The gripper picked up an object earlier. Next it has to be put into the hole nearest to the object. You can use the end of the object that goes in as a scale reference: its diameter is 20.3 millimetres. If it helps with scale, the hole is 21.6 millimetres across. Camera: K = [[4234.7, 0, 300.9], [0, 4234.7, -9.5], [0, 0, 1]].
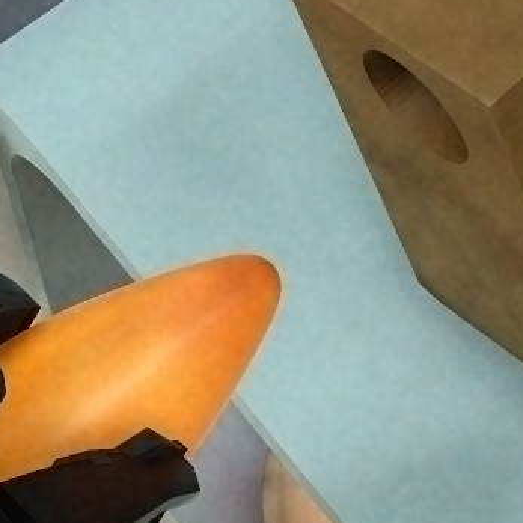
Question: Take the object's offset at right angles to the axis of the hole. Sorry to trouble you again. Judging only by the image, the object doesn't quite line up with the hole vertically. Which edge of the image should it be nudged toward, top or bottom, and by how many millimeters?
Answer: Top, 3 mm

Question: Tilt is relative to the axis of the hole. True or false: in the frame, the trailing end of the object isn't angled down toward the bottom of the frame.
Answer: True

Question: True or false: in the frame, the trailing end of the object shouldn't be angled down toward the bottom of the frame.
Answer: False

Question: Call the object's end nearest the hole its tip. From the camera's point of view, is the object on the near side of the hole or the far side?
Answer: The far side.

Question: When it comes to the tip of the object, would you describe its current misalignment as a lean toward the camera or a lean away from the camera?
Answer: Toward
